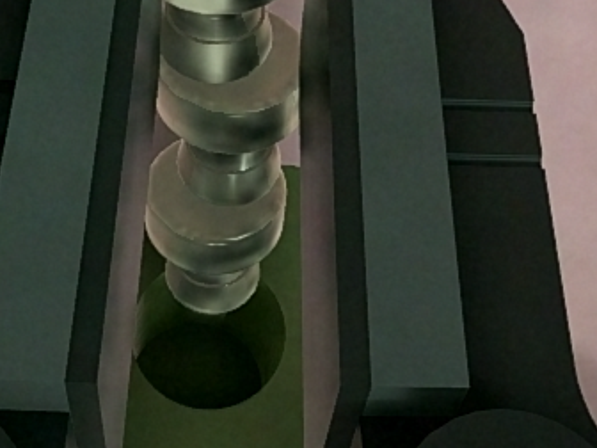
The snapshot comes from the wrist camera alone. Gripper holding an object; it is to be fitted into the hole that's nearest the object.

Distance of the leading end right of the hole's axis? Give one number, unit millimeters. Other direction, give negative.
-0.8
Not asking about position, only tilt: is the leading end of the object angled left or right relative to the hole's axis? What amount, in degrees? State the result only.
6 degrees right
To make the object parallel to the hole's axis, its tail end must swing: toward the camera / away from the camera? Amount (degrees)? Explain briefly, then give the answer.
Leading end at (212, 280)
30 mm back along its center line: (220, 85)
If it were straight, that would be at (240, 158)
The difference has a component of 71.4 px away from the camera
At about 11.09 px/mm, that's 71.4 / 11.09 = 6.4 mm
Its tail end leans asin(6.4 / 30) = 12° that way, so its leading end points toward the camera
=> 12 degrees toward
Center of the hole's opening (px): (209, 331)
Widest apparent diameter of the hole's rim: 155 px
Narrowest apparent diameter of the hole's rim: 150 px
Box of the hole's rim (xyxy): [130, 258, 285, 409]
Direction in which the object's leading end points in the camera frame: [-0.09, 0.68, 0.73]
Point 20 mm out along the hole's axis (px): (224, 266)
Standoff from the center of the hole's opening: 5.2 mm
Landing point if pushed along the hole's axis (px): (208, 297)
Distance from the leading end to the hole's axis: 3.7 mm
